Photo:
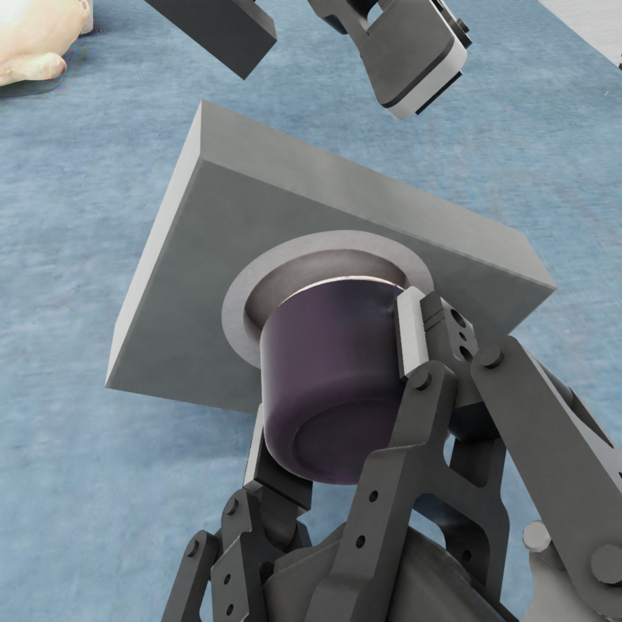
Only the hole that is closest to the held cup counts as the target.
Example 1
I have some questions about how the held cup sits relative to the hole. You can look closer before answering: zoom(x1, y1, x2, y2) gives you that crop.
zoom(220, 180, 540, 500)
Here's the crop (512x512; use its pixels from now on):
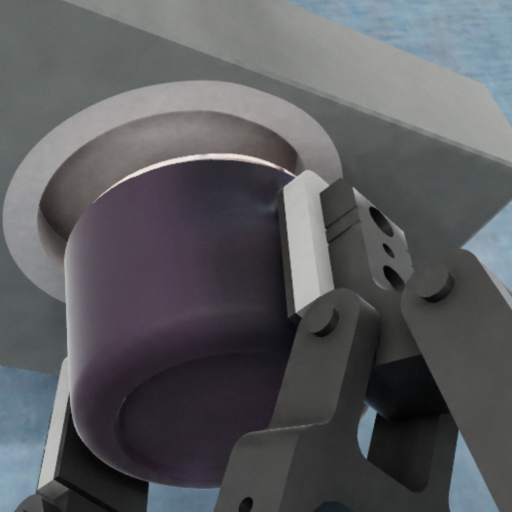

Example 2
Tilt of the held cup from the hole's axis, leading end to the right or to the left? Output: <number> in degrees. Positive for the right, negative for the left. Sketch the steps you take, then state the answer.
Leading end at (200, 251)
30 mm back along its center line: (219, 363)
If it were straight, that would be at (226, 367)
The difference has a component of 7.2 px to the left
At about 5.18 px/mm, that's 7.2 / 5.18 = 1.4 mm
Its tail end leans asin(1.4 / 30) = 3° that way, so its leading end points to the right
=> 3

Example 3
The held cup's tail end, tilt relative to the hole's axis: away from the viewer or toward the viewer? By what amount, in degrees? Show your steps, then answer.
Leading end at (200, 251)
30 mm back along its center line: (219, 363)
If it were straight, that would be at (226, 367)
The difference has a component of 4.3 px toward the viewer
At about 2.85 px/mm, that's 4.3 / 2.85 = 1.5 mm
Its tail end leans asin(1.5 / 30) = 3° that way, so its leading end points away from the viewer
=> Toward, 3°

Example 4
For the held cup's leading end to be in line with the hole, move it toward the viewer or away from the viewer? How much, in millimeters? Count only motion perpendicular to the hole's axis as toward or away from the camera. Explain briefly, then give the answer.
Leading end at (200, 251), hole at (174, 216)
Gap along the axis ≈ 9.0 mm
Pushed straight in, it lands at (194, 221)
Its miss has a component of 9.6 px away from the viewer
Scale that way ≈ 3.02 px/mm
Offset = 9.6 / 3.02 = 3.2 mm
=> Toward, 3.2 mm

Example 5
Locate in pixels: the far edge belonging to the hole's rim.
(193, 297)

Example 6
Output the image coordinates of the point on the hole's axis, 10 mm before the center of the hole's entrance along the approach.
(181, 249)

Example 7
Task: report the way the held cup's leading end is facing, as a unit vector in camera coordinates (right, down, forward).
[-0.07, -0.69, 0.72]
